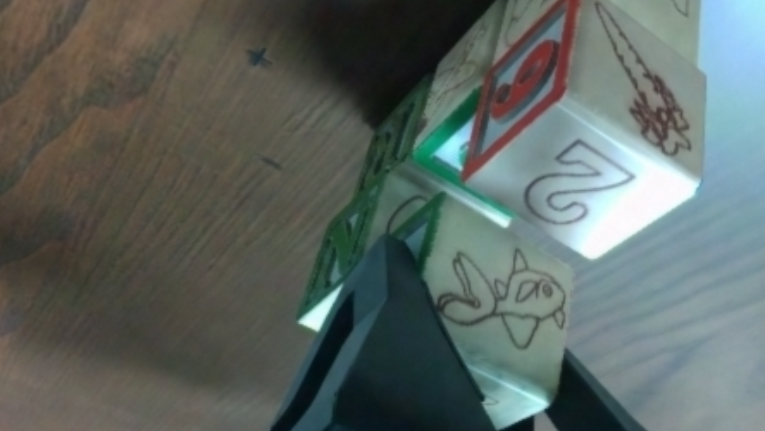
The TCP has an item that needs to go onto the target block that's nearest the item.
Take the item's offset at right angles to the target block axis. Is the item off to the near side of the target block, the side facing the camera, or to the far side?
near
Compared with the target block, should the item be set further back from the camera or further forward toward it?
Further back
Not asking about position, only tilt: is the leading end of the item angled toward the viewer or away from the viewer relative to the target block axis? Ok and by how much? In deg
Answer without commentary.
0 degrees
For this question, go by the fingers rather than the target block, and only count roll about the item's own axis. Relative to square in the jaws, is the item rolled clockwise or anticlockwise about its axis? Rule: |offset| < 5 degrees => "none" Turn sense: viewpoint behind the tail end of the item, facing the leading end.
none
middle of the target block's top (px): (500, 159)
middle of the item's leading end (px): (468, 260)
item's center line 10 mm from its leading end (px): (458, 302)
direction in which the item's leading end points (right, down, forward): [0.14, -0.82, 0.56]
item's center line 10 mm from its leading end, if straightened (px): (458, 302)
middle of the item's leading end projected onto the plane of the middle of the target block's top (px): (494, 144)
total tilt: 0 degrees
